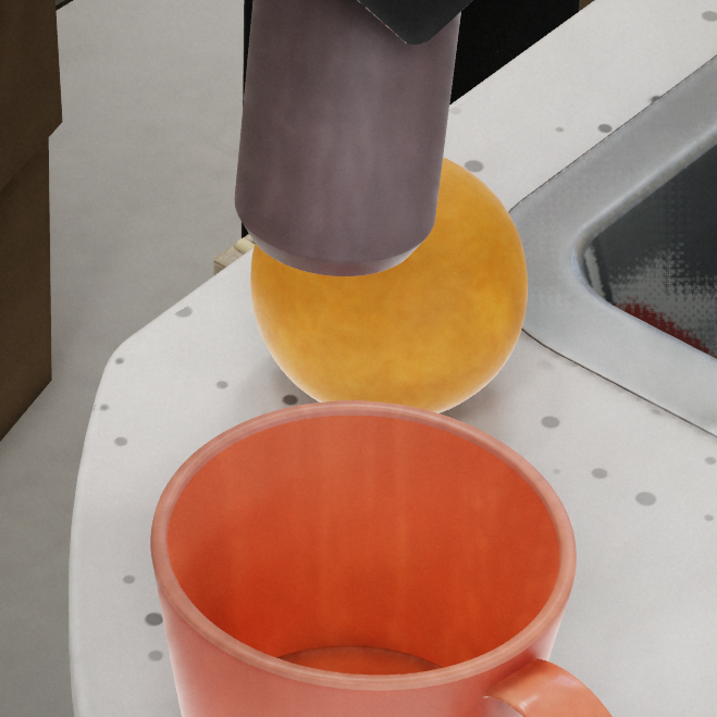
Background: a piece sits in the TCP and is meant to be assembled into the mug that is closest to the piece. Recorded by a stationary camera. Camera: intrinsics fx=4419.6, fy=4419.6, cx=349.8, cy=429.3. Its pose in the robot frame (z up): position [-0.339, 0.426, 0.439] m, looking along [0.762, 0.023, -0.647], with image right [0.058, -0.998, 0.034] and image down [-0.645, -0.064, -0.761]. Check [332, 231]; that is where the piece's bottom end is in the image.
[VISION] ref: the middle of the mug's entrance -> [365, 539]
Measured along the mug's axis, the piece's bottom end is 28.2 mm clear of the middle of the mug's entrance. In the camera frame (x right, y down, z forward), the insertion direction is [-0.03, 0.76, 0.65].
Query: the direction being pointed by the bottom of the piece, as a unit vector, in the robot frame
[-0.11, 0.06, -0.99]

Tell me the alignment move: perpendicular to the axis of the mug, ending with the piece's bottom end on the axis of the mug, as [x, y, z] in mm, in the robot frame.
[-30.9, -7.2, 0.0]

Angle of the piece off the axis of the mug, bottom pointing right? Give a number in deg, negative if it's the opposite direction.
-3

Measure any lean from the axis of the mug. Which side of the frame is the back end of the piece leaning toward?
Right

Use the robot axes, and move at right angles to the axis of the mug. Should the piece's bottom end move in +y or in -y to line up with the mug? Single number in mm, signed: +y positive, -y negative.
-7.2

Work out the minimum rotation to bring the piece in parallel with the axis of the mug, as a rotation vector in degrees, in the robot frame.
[-3, -6, 0]

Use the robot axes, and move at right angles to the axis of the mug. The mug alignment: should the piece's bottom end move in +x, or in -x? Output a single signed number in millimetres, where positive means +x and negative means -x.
-30.9

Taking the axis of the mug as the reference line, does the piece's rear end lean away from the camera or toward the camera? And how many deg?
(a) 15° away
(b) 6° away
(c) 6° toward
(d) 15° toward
b

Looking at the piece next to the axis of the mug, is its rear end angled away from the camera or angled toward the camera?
Away

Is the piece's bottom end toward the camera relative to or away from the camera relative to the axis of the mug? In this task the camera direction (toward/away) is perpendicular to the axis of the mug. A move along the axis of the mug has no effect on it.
Away

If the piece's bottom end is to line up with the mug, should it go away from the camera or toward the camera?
Toward
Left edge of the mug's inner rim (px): [166, 530]
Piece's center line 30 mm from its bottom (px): [353, 40]
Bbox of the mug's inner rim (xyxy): [168, 411, 560, 675]
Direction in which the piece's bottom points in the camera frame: [-0.10, 0.82, 0.56]
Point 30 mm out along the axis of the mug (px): [373, 368]
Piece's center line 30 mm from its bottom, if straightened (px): [339, 52]
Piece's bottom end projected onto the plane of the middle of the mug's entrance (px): [326, 390]
